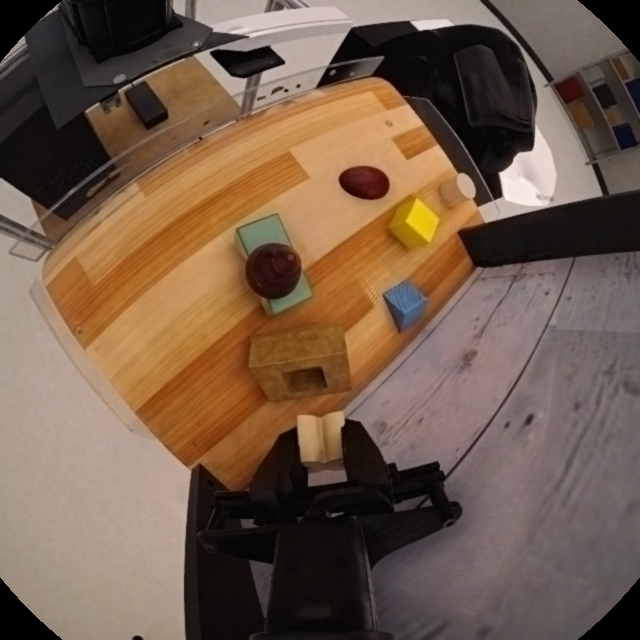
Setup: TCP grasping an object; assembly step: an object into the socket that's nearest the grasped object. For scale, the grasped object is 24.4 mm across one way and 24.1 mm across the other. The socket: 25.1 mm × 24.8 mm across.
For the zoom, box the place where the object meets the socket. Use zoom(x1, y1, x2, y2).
zoom(230, 290, 420, 480)
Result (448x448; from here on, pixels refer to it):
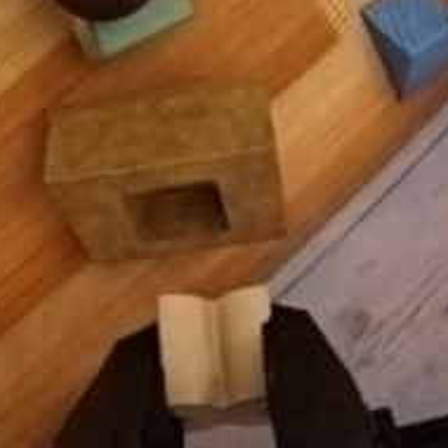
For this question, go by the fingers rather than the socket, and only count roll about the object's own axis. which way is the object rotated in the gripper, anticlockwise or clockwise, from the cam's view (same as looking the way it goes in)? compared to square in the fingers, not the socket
clockwise
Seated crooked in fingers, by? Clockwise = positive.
+8°
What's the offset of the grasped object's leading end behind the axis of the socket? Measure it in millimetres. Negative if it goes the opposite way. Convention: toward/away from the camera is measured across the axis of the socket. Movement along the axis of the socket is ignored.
-4.1
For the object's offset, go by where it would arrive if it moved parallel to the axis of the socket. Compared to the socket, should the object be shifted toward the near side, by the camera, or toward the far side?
Toward the far side, 4.1 mm.
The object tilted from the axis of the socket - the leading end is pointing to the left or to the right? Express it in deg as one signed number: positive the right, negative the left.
-1
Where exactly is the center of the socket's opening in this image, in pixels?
(176, 213)
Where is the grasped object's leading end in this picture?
(213, 312)
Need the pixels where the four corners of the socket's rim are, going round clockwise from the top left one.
(117, 194), (216, 179), (230, 230), (141, 243)
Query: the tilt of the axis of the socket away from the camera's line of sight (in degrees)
57
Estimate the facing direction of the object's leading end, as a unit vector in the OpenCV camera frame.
[-0.10, -0.70, 0.71]
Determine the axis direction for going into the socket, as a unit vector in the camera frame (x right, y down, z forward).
[-0.08, -0.70, 0.71]
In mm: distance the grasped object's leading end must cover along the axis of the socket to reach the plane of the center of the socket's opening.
31.2 mm
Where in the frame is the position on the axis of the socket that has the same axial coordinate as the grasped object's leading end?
(183, 321)
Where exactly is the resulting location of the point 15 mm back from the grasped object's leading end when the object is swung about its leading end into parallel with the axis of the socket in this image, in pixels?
(218, 372)
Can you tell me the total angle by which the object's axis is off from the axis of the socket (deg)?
1
